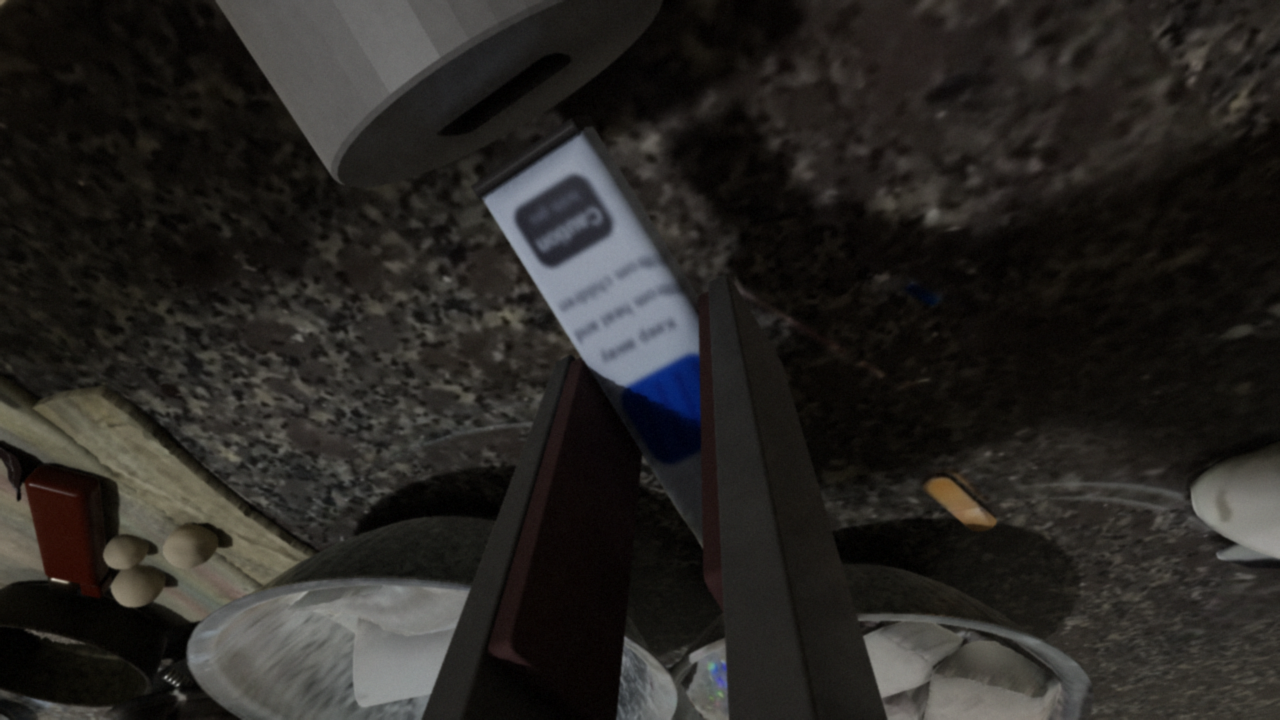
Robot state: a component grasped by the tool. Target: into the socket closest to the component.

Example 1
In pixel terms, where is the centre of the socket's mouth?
(505, 96)
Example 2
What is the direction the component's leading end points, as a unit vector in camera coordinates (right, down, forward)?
[-0.50, -0.83, -0.24]
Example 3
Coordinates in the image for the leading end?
(530, 150)
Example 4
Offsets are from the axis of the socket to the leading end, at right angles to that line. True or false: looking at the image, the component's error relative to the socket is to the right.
False
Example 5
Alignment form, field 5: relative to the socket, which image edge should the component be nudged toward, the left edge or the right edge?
Right edge
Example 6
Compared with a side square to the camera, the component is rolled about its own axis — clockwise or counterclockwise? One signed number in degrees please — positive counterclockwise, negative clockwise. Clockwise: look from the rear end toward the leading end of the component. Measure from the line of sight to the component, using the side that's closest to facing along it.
20
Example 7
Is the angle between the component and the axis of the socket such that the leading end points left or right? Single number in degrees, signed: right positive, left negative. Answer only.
-1
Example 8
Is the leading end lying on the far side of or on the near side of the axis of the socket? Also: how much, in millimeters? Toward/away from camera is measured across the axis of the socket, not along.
3.4 mm to the far side
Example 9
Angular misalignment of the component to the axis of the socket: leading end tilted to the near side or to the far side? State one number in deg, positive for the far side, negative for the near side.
-1
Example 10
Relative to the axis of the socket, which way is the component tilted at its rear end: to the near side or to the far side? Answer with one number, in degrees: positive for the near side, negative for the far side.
-1
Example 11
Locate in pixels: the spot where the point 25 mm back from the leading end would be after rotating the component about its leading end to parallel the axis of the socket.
(610, 289)
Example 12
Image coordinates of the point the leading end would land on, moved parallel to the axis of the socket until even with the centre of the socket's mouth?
(503, 103)
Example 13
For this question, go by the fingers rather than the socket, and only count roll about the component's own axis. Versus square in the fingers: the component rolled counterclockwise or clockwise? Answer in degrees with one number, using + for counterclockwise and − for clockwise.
1
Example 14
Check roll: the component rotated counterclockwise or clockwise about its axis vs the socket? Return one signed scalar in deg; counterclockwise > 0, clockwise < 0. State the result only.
0
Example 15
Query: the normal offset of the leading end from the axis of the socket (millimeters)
3.4
